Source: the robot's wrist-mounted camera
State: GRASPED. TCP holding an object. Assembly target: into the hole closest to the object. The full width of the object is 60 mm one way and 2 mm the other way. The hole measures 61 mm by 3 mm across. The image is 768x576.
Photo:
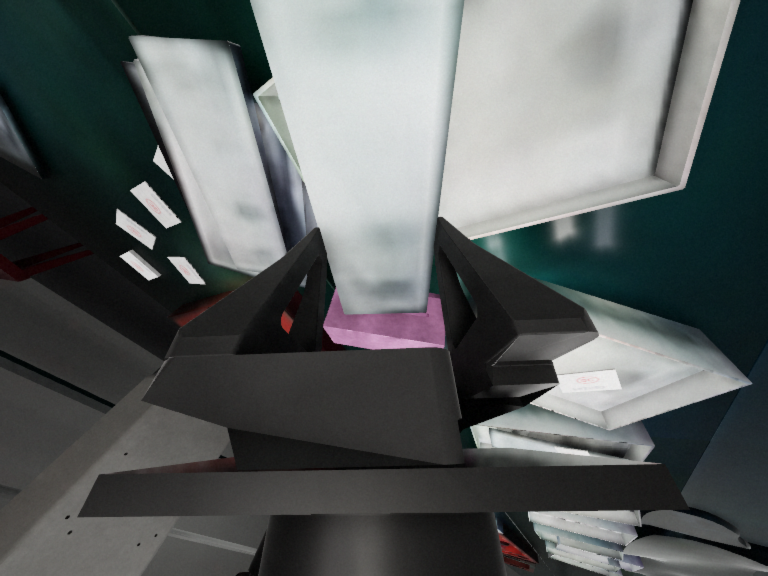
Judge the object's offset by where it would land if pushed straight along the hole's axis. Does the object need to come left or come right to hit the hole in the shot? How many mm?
Right, 3 mm

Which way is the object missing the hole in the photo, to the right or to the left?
It's missing it to the left.

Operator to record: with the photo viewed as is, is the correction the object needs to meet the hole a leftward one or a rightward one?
Rightward

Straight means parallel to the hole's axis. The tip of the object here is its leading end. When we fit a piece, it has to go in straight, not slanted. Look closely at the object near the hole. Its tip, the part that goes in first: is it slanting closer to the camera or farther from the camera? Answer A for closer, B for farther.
A

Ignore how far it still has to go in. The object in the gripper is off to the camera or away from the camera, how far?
To the camera, 5 mm.

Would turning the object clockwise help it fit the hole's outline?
Yes.
